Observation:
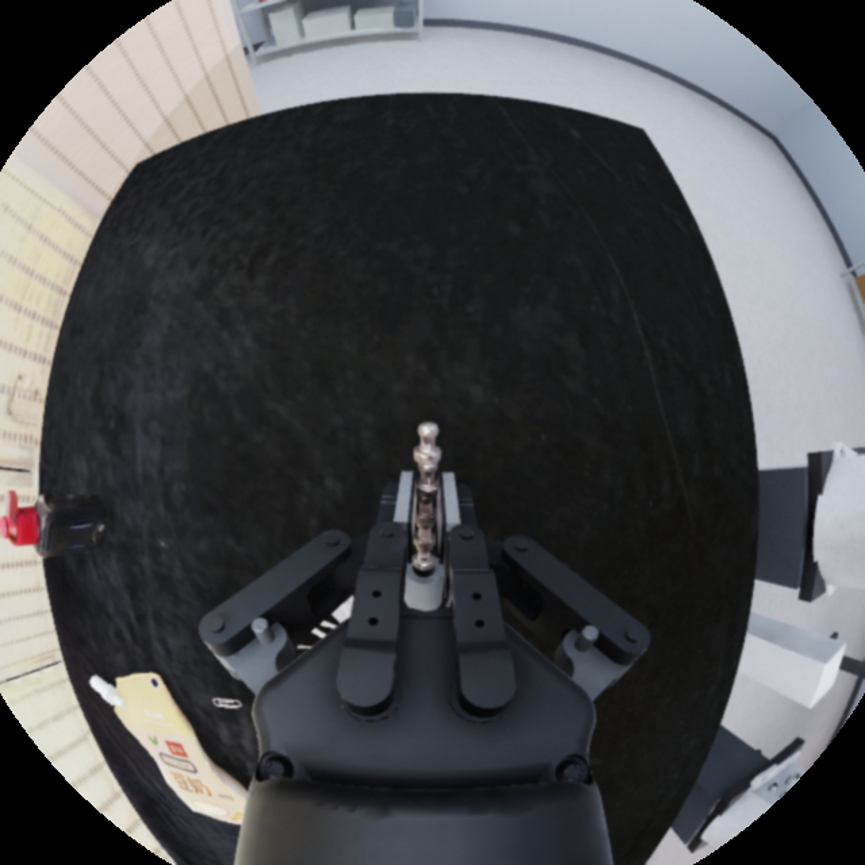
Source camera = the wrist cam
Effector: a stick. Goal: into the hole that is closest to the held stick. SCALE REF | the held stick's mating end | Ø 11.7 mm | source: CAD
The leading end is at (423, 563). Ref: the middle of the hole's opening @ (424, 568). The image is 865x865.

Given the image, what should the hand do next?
Shift the stick 1.7 mm toward the camera. Then push it straight in.

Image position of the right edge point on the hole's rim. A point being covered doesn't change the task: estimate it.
(435, 568)

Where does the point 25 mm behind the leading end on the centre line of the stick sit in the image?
(424, 529)

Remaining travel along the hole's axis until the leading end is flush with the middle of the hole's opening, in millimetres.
1.8 mm

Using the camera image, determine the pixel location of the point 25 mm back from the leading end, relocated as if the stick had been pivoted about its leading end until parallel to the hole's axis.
(424, 530)

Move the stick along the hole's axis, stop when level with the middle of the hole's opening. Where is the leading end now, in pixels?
(423, 566)
